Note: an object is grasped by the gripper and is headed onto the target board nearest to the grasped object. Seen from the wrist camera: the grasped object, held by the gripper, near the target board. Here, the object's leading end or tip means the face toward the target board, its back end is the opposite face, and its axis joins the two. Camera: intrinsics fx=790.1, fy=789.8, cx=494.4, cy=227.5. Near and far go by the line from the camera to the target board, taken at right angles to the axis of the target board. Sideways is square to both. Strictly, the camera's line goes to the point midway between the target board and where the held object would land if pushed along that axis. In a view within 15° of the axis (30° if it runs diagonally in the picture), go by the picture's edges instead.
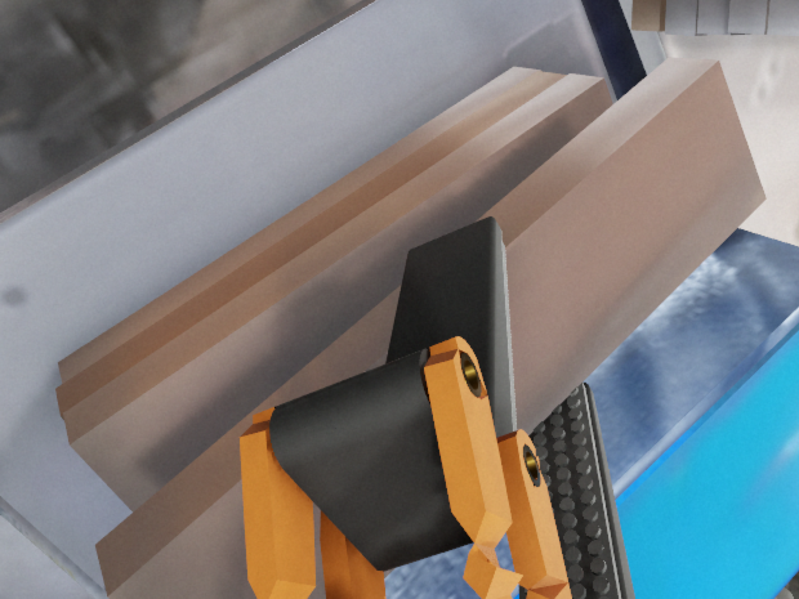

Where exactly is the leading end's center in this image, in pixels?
(468, 331)
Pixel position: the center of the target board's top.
(408, 298)
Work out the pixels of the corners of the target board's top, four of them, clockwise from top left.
(66, 444), (604, 76), (646, 197), (177, 561)
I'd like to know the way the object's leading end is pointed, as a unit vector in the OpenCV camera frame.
[-0.54, -0.22, 0.81]
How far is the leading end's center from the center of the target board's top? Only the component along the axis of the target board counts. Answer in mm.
35.2 mm
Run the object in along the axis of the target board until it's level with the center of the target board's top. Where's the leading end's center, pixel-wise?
(405, 288)
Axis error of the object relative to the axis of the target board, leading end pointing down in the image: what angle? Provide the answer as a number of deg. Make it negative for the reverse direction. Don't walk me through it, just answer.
1.3
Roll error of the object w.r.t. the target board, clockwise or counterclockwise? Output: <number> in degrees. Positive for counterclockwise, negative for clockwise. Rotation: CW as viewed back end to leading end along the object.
4.5
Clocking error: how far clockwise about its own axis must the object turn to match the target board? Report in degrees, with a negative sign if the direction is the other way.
4.5
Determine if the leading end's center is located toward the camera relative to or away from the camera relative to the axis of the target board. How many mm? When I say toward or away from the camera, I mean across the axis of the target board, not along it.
Toward, 2.7 mm
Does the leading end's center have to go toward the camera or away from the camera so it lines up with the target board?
Away
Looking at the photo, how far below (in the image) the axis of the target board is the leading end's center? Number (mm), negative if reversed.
-2.1
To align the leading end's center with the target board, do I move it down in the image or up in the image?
Down
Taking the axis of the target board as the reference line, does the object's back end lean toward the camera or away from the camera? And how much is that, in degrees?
Toward, 0.1 degrees
